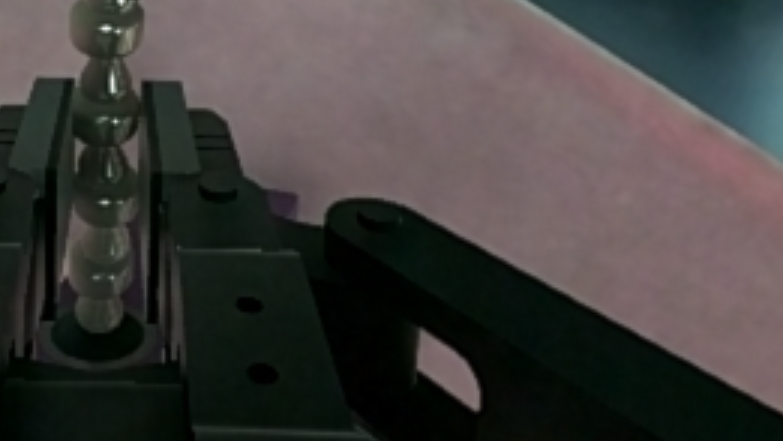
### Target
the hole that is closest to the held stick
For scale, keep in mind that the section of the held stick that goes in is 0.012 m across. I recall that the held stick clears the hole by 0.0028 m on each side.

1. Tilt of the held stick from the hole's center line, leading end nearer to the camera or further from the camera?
Further
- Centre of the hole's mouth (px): (97, 333)
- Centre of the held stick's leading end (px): (99, 317)
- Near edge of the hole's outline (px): (97, 362)
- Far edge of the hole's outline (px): (98, 306)
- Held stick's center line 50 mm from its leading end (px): (103, 92)
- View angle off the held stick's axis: 42°
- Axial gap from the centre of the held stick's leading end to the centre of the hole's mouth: 3 mm
